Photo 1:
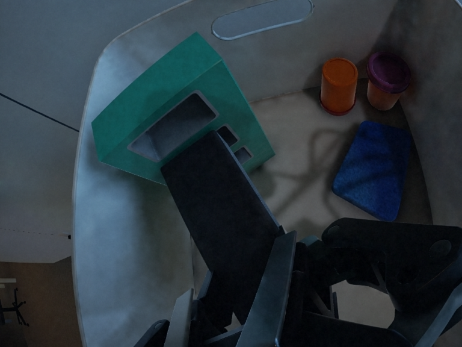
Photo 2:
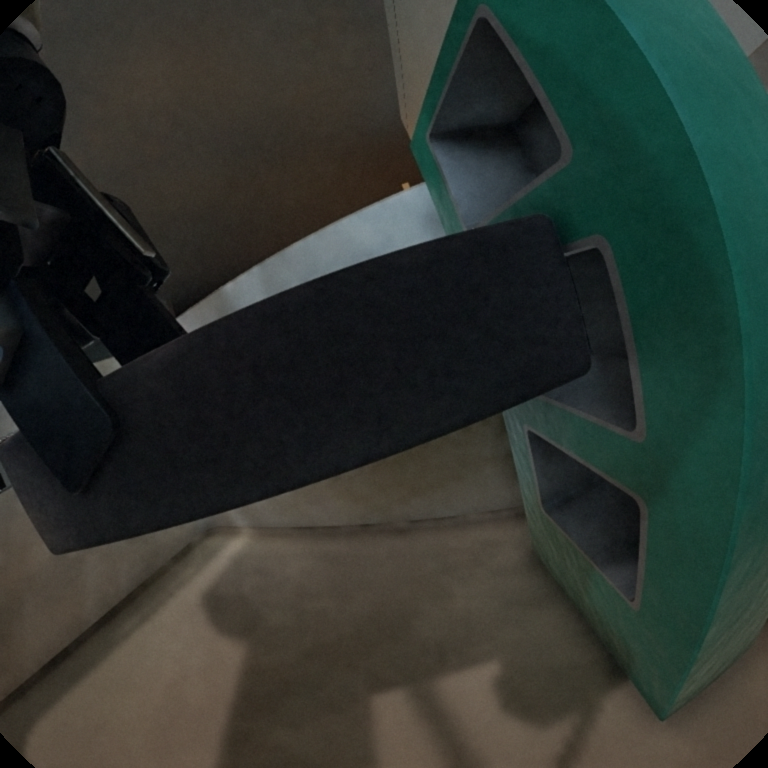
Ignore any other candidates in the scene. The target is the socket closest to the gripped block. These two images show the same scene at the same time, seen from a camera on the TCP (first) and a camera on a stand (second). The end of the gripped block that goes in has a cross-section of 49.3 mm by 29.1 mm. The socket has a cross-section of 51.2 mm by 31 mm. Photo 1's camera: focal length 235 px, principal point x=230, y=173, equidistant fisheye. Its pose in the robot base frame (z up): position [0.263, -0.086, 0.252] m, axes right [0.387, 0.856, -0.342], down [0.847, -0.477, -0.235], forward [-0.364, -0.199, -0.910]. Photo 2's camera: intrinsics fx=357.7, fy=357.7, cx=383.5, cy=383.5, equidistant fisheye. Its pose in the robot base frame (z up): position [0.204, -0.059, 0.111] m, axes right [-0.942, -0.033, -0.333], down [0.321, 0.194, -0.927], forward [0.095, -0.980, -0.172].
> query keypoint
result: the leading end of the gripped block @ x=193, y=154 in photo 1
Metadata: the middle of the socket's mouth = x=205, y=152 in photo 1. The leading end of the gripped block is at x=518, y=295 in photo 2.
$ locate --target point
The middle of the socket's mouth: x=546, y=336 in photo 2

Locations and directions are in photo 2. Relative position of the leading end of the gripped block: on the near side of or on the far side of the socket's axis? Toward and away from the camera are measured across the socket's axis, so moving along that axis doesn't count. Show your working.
Photo 2: leading end at x=518, y=295, socket at x=546, y=336
Photo 1: leading end at x=193, y=154, socket at x=205, y=152
Let g be the gap along the axis, d the offset away from photo 2's camera, and s the offset downward in photo 2
s ≈ -10.3 mm
In photo 2 it looks 2.6 mm out along the axis: 0.89 g + 0.46 d + 0.03 s = 2.6
In photo 1 it looks -8.4 mm across the axis (right is positive): -0.94 d + 0.35 s = -8.4
Solving: g = 0.6 mm, d = 5.1 mm
Answer: Far side
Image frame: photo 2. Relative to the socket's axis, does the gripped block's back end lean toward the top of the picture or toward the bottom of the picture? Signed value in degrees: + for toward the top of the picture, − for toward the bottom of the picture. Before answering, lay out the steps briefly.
Leading end at x=518, y=295
50 mm back along its center line: x=304, y=373
If it were straight, that would be at x=304, y=370
The difference has a component of 2.4 px toward the bottom of the picture
At about 4.73 px/mm, that's 2.4 / 4.73 = 0.5 mm
Its back end leans asin(0.5 / 50) = 1° that way, so its leading end points toward the top of the picture
Answer: -1
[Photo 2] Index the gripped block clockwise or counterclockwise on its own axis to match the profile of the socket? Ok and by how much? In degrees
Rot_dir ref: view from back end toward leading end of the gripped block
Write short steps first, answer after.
Across its leading end, its midline runs from x=498, y=236 to x=534, y=354
Matched to the socket, that would run from x=497, y=236 to x=535, y=354
So it's rolled about 2° clockwise
Answer: 2° counterclockwise
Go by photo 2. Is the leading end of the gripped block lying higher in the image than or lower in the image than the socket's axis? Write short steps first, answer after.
Leading end at x=518, y=295, socket at x=546, y=336
Gap along the axis ≈ 0.6 mm
Pushed straight in, it lands at x=520, y=295
Its miss has a component of 47.3 px toward the top of the picture
Scale that way ≈ 4.58 px/mm
Offset = 47.3 / 4.58 = 10.3 mm
Answer: Higher
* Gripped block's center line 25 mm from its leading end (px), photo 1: x=208, y=181
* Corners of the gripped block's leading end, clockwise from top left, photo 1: x=158, y=167, x=212, y=127, x=226, y=142, x=177, y=176
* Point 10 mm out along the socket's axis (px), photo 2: x=506, y=351
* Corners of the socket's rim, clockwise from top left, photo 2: x=484, y=279, x=599, y=242, x=637, y=435, x=515, y=384
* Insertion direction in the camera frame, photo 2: [0.94, -0.34, 0.01]
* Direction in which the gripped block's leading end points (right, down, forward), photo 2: [0.94, -0.35, 0.02]
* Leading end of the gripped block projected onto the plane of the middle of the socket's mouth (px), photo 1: x=193, y=153
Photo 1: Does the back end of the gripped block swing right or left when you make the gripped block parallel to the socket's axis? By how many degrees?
1° left
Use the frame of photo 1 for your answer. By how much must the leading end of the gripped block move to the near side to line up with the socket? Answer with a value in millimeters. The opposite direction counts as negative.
-7.7
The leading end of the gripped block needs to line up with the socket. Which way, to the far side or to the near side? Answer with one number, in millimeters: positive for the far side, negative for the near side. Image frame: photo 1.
7.7
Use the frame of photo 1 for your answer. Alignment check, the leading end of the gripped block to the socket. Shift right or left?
Right
